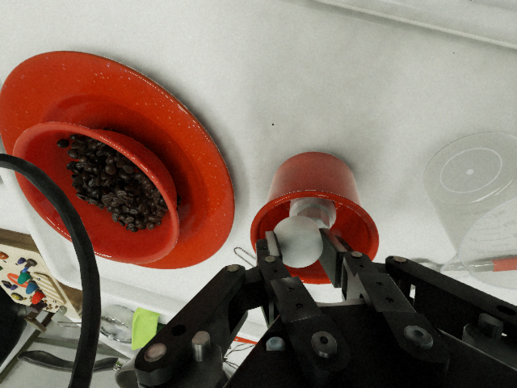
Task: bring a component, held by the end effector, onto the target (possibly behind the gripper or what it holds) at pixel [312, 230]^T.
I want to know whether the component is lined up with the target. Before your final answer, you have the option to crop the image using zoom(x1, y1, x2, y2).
zoom(260, 150, 390, 280)
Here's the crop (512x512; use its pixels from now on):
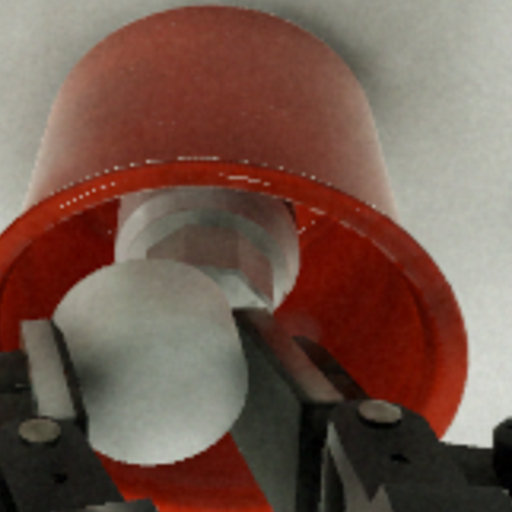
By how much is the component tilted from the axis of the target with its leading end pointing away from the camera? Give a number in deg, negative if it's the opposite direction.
6
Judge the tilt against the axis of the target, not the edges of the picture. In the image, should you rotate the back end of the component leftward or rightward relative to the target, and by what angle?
Leftward, 15°
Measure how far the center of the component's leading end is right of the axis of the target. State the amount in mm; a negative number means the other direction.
-11.5
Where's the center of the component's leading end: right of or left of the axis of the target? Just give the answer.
left
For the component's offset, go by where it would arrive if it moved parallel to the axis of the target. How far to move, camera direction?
11.9 mm away from the camera.
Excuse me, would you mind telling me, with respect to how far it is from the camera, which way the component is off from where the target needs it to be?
Too near the camera
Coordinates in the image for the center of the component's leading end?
(140, 337)
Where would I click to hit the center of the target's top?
(205, 317)
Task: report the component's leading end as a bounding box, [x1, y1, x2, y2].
[46, 258, 232, 410]
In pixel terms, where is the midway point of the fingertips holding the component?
(137, 367)
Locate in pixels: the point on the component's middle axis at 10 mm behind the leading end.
(151, 375)
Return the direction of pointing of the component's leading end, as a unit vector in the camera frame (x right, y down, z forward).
[-0.06, -0.46, 0.88]
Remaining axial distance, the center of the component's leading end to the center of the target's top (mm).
19.8 mm
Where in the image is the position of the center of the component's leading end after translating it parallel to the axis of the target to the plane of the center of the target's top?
(147, 264)
